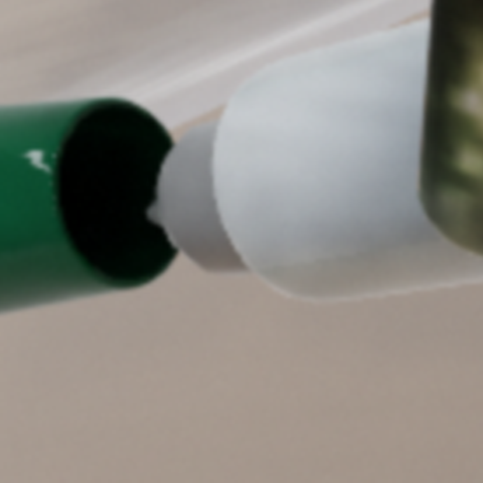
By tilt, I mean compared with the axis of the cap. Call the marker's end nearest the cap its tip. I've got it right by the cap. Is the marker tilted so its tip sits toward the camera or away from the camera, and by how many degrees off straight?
Tip away from the camera, 3°
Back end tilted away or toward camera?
toward
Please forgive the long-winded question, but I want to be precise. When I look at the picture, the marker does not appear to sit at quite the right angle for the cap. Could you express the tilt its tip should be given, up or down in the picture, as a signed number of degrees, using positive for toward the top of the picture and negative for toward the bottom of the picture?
+3°
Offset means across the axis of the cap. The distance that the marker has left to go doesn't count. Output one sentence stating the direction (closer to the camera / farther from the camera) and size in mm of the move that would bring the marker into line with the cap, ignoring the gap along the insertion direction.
Move it 1.3 mm closer to the camera.
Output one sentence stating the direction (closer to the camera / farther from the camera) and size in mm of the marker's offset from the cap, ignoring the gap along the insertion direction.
The marker is 1.3 mm farther from the camera.
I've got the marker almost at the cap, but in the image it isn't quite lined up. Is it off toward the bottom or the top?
bottom
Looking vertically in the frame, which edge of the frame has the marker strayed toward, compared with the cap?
The bottom edge
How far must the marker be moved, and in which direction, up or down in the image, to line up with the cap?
1.9 mm up
